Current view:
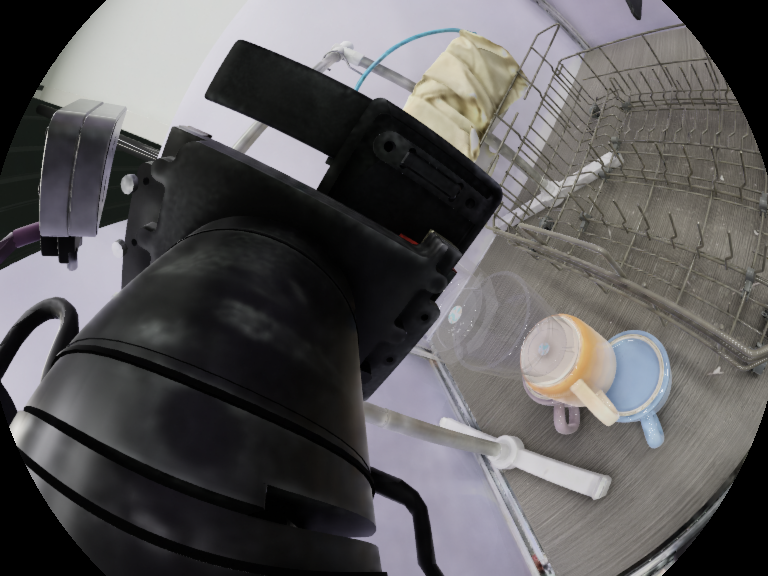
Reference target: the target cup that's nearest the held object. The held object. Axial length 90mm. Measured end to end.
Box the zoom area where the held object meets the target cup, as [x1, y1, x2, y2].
[420, 250, 620, 450]
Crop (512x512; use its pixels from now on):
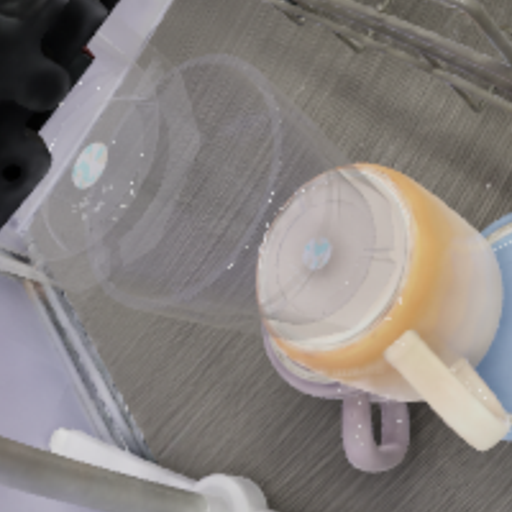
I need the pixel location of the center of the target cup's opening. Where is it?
(173, 177)
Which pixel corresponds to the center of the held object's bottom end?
(104, 173)
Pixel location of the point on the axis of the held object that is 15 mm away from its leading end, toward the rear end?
(63, 150)
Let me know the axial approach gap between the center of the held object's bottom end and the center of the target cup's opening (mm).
32.6 mm
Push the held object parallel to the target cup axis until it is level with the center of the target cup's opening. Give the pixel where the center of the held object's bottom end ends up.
(185, 213)
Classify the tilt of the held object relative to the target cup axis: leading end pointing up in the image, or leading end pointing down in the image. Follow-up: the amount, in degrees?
down, 3°
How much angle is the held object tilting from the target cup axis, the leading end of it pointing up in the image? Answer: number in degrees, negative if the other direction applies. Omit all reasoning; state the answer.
-3
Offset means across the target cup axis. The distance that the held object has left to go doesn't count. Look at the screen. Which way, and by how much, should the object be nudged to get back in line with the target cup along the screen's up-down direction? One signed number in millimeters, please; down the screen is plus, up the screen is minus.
-7.9 mm
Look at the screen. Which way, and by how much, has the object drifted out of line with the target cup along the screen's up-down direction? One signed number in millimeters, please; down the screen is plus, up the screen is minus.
+7.9 mm
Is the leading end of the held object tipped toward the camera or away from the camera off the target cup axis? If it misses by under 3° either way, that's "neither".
neither
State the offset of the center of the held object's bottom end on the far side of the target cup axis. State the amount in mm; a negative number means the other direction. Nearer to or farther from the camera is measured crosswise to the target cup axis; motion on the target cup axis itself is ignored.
-12.6
